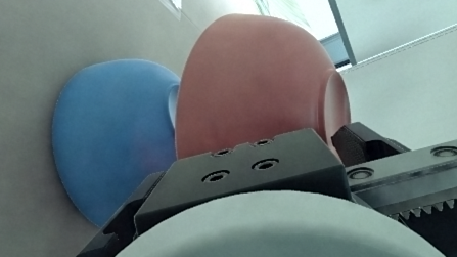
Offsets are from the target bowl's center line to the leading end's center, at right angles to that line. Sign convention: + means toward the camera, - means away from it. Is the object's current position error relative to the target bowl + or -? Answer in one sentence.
The error is +.
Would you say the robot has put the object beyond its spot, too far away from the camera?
No
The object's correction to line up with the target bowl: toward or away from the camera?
Away
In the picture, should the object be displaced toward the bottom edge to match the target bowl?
No
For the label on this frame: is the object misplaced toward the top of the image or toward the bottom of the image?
Bottom
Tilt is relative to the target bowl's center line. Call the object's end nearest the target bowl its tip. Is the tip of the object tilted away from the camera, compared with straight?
Yes
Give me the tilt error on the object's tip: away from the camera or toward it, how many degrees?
Away from the camera, 16°
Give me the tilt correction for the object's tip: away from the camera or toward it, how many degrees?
Toward the camera, 16°
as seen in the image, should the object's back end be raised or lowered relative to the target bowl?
it should be raised.
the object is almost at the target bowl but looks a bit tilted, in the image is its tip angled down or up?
its tip is angled up.
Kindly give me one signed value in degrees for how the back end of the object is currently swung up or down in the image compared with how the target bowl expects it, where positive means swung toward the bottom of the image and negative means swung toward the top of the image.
+17°
